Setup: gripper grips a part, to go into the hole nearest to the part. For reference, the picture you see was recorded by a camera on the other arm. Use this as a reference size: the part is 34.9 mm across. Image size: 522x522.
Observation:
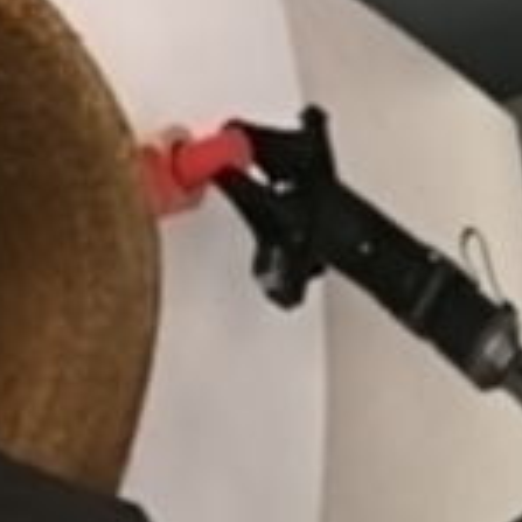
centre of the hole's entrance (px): x=184, y=166
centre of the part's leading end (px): x=189, y=167
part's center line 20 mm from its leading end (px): x=209, y=161
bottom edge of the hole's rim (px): x=191, y=193

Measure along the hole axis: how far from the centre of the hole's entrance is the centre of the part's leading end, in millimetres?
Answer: Can't tell exactly from this far: about 0 to 19 mm. A closer look would settle it.
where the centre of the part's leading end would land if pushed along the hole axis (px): x=187, y=168

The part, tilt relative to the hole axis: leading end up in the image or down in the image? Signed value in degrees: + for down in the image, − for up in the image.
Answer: -1

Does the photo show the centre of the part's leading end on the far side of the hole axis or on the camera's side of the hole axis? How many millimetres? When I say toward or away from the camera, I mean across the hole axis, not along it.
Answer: Can't tell exactly from this view: probably between 1.0 mm to the camera's side and 21.0 mm to the far side. I'd look again from closer, or from another side.
